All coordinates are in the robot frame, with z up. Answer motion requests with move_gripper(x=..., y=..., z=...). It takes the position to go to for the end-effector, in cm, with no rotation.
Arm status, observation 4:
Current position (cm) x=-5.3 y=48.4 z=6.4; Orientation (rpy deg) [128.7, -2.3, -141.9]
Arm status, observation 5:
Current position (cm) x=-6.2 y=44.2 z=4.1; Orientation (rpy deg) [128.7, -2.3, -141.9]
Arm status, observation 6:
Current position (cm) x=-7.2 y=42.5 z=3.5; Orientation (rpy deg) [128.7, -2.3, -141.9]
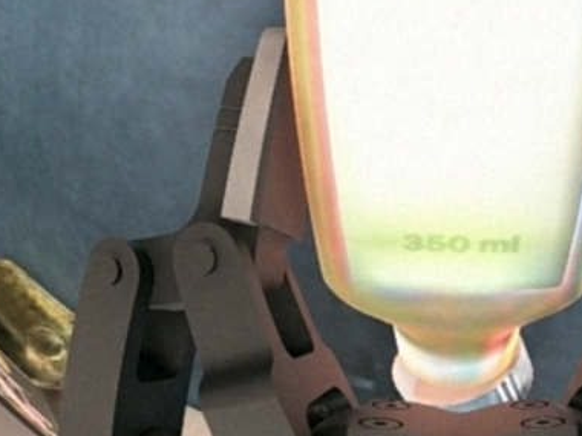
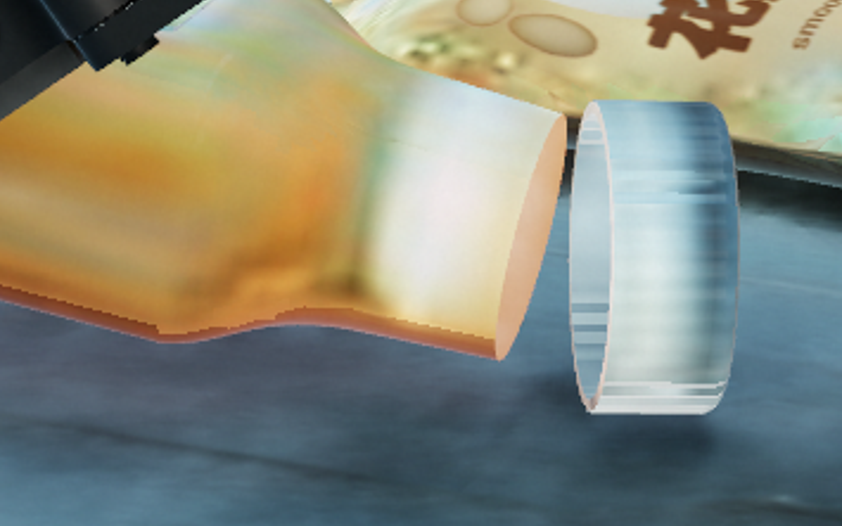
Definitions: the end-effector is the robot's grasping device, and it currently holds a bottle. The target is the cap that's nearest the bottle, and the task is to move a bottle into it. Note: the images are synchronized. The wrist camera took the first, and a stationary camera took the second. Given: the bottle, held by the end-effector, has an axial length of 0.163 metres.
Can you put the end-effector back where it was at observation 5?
move_gripper(x=-6.2, y=44.2, z=4.1)
